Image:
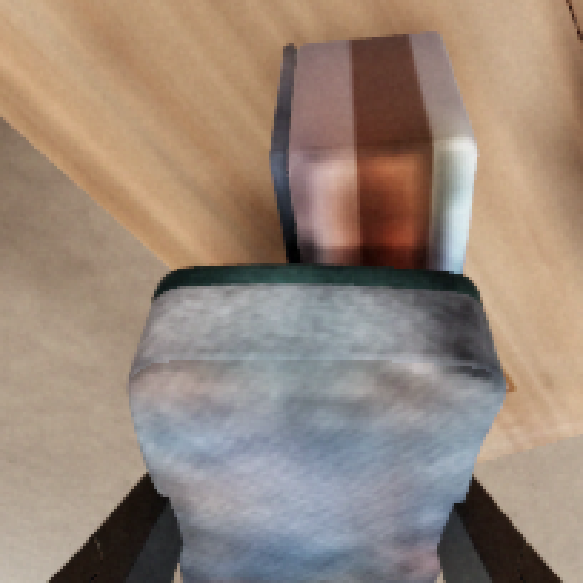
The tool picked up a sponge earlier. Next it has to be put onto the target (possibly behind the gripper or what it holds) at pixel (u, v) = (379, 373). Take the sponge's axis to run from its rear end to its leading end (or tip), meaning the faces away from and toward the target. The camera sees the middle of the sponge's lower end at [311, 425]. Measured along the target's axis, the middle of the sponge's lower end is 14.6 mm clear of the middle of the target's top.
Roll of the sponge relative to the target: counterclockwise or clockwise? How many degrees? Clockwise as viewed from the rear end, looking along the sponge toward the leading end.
clockwise, 7°

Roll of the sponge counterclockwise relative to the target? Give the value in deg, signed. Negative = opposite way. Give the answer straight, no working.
-7

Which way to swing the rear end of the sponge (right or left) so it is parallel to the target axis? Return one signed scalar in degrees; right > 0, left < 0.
-1

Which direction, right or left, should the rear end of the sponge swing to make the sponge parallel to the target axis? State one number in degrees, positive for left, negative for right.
1

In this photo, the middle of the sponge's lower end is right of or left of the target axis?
left

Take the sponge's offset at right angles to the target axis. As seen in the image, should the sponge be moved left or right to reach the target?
Right

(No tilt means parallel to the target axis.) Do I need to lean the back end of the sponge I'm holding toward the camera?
No.

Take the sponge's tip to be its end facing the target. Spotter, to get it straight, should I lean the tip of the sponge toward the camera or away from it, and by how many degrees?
Toward the camera, 3°

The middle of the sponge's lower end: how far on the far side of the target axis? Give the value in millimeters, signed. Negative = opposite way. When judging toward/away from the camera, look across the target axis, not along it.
2.4

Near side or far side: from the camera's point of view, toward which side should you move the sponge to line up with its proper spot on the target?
Near side

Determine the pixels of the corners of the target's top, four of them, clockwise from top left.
[265, 157], [481, 140], [441, 491], [326, 494]

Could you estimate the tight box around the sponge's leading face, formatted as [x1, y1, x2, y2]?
[145, 256, 486, 529]

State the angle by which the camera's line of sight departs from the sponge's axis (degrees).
54°

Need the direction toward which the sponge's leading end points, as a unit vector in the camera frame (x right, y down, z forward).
[0.01, -0.67, 0.74]

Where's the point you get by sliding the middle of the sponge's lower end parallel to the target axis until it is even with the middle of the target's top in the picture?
[313, 379]
